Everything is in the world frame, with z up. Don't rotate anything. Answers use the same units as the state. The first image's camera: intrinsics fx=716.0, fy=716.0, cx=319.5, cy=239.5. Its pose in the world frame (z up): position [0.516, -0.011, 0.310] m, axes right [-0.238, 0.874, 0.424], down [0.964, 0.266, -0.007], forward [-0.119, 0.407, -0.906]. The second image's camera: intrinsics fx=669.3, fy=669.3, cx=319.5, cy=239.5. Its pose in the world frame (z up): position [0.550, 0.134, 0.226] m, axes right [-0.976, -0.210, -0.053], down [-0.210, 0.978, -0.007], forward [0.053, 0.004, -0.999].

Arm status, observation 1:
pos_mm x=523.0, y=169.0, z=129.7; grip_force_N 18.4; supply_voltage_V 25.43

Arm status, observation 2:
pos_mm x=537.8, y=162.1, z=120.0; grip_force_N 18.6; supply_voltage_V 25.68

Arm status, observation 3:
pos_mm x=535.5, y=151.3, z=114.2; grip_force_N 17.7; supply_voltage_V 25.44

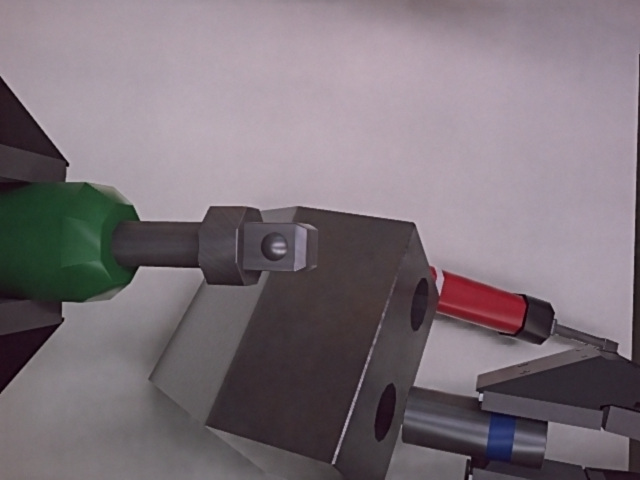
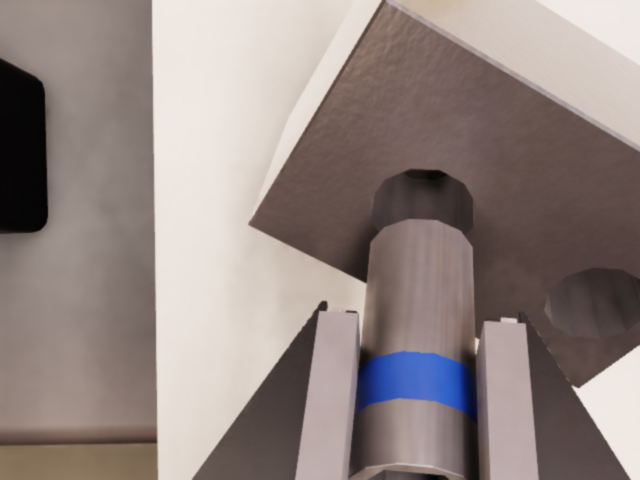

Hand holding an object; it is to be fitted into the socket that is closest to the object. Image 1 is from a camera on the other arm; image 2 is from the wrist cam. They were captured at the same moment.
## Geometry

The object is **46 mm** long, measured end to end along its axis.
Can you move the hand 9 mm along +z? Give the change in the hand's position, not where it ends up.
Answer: x=0.0, y=0.0, z=9.0
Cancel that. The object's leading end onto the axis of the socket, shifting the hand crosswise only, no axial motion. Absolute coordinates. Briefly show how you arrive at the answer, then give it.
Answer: Now at x=535.5, y=151.3, z=114.2
Move by x=1.0, y=-3.5, z=3.0
x: 535.5 + 1.0 = 536.5
y: 151.3 - 3.5 = 147.8
z: 114.2 + 3.0 = 117.2
Answer: x=536.5, y=147.8, z=117.2
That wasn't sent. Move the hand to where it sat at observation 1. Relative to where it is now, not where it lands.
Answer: x=-12.5, y=17.7, z=15.5
